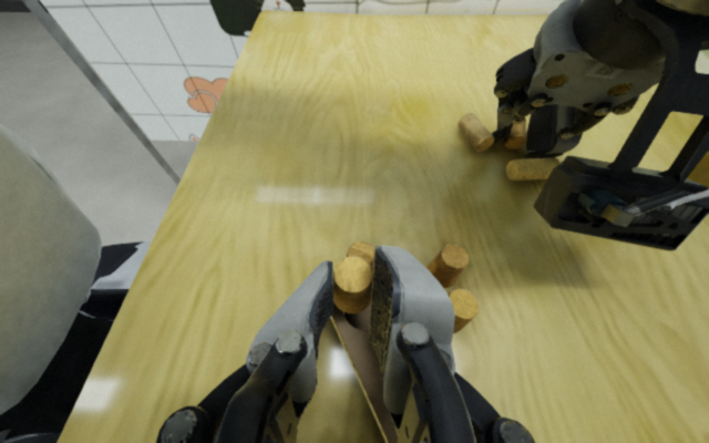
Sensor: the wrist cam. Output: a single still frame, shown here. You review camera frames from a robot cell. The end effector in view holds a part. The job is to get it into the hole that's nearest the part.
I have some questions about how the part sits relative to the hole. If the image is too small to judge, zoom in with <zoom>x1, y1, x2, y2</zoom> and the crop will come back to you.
<zoom>290, 250, 410, 370</zoom>
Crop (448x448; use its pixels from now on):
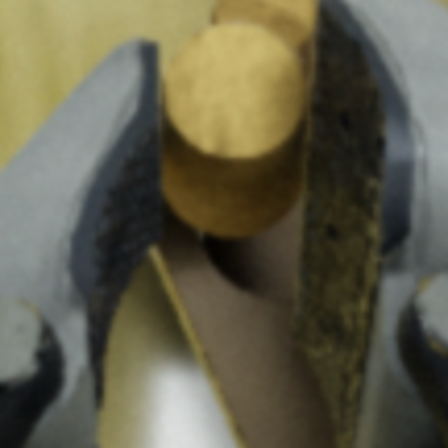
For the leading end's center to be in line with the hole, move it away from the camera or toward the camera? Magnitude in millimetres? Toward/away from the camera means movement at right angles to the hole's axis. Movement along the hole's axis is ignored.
5 mm toward
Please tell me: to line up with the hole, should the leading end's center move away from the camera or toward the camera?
Toward
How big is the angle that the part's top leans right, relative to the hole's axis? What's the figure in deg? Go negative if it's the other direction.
+1
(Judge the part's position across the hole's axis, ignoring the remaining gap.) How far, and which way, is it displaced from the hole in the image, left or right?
7 mm left
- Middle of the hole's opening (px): x=273, y=217
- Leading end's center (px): x=232, y=160
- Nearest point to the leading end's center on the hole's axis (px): x=277, y=196
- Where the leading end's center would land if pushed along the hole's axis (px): x=232, y=183
